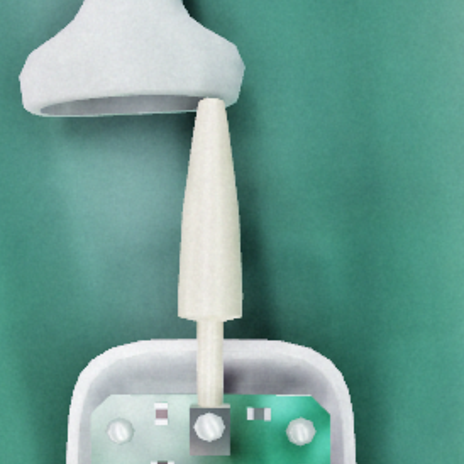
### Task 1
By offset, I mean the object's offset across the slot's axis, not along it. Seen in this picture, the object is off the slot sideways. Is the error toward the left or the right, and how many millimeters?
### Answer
Toward the right, 9.4 mm
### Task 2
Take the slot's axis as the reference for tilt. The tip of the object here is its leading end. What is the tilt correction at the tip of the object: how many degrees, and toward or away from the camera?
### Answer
9.4° toward the camera
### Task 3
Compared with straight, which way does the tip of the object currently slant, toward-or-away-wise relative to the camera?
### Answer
Away from the camera
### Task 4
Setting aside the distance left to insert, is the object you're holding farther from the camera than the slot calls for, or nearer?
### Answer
Nearer
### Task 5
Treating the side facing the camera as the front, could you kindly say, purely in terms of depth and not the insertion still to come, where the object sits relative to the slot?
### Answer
In front of it
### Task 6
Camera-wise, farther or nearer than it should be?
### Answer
Nearer
